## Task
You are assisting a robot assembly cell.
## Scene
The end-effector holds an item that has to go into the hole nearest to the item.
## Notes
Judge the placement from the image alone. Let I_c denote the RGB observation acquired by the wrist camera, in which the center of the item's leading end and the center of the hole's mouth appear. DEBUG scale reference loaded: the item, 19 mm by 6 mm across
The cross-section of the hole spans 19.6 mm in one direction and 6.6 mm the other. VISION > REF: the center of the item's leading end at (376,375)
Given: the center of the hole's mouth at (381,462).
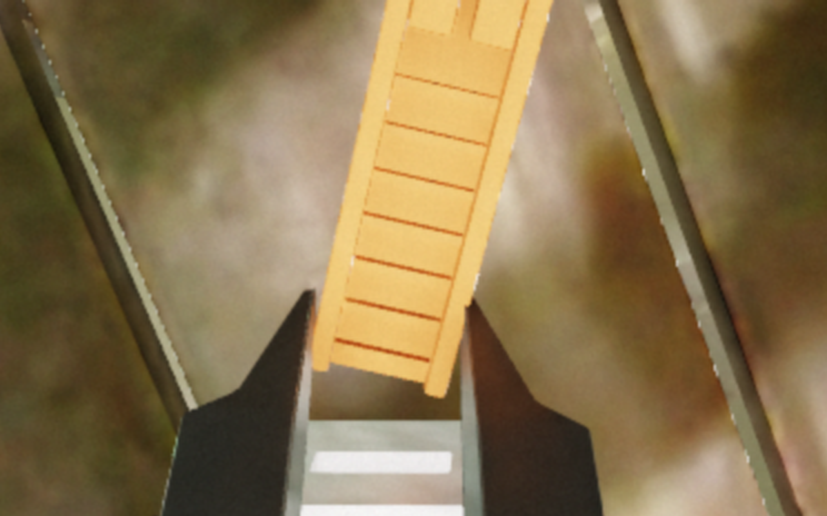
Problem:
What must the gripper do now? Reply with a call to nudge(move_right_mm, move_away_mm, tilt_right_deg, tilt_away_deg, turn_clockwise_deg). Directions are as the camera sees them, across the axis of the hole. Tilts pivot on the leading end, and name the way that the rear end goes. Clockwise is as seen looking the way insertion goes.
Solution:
nudge(0.1, 2.1, -15, 4, 4)
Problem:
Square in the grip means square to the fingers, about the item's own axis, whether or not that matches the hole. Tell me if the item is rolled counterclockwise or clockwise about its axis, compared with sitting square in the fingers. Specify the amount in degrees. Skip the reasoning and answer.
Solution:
Clockwise, 1°
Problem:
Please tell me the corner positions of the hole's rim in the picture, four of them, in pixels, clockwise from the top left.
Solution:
(316,451), (452,452), (449,472), (308,472)
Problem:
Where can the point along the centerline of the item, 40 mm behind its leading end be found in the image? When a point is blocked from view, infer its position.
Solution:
(447,85)
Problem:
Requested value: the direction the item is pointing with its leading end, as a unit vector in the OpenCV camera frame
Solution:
[-0.22, 0.89, 0.40]
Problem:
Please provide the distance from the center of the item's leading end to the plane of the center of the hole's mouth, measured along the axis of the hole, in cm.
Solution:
1.39 cm
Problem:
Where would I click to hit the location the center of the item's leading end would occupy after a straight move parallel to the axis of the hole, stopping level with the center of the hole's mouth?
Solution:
(381,468)
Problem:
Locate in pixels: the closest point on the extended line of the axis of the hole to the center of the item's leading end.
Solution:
(376,370)
